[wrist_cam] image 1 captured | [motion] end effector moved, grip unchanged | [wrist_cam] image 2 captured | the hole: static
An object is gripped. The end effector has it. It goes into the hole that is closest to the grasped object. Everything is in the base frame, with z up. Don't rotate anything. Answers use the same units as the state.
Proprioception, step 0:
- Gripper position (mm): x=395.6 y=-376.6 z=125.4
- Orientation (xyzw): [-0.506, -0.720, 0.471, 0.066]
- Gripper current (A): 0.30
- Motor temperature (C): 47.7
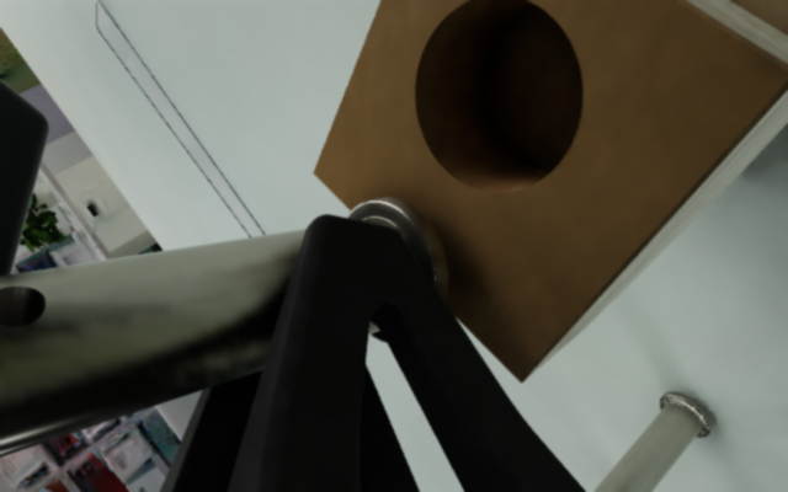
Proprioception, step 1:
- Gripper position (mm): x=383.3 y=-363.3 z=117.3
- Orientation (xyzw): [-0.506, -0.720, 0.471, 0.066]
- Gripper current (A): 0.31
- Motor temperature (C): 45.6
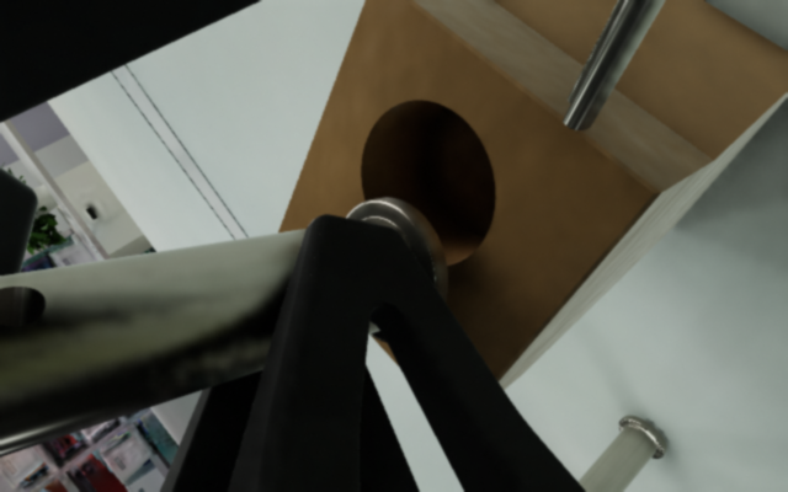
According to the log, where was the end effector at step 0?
x=395.6 y=-376.6 z=125.4

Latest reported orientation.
[-0.506, -0.720, 0.471, 0.066]

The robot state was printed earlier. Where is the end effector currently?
x=383.3 y=-363.3 z=117.3
